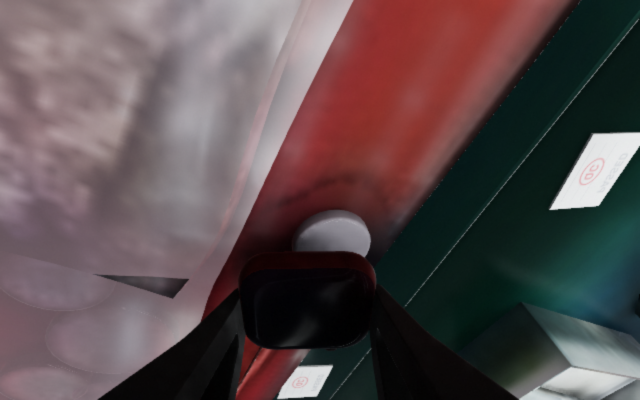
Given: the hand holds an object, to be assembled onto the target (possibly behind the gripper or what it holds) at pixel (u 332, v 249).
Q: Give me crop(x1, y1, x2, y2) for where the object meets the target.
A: crop(200, 130, 440, 370)
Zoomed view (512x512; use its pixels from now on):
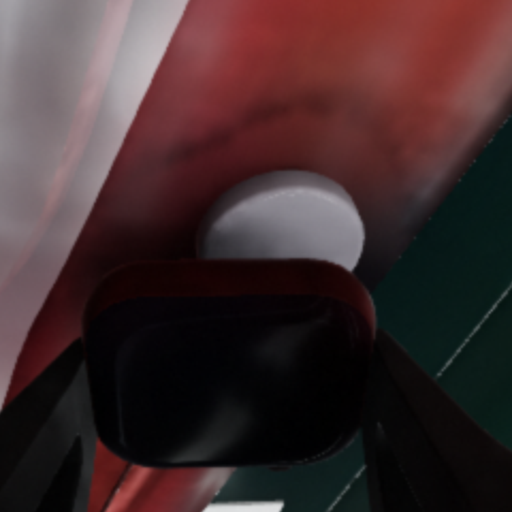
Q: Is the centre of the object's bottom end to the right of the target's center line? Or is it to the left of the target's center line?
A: left
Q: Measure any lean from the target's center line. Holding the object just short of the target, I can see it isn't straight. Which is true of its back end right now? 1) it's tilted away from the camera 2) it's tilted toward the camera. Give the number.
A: 2
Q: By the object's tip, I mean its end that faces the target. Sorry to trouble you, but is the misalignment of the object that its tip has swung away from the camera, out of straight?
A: Yes
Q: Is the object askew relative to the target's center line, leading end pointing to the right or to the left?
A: right
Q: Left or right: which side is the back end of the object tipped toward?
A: Left
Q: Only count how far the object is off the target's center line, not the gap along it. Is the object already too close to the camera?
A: No
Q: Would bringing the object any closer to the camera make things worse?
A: No
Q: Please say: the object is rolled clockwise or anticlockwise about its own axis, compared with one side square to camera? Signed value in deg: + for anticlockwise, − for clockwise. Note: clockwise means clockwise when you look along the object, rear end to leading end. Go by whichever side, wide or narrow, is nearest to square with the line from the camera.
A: 0
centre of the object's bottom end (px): [229, 338]
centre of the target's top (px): [283, 255]
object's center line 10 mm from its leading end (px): [229, 387]
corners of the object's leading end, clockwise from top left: [96, 253], [360, 251], [340, 409], [115, 413]
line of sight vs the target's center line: 46°
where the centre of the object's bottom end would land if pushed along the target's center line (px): [219, 283]
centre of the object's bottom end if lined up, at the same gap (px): [299, 308]
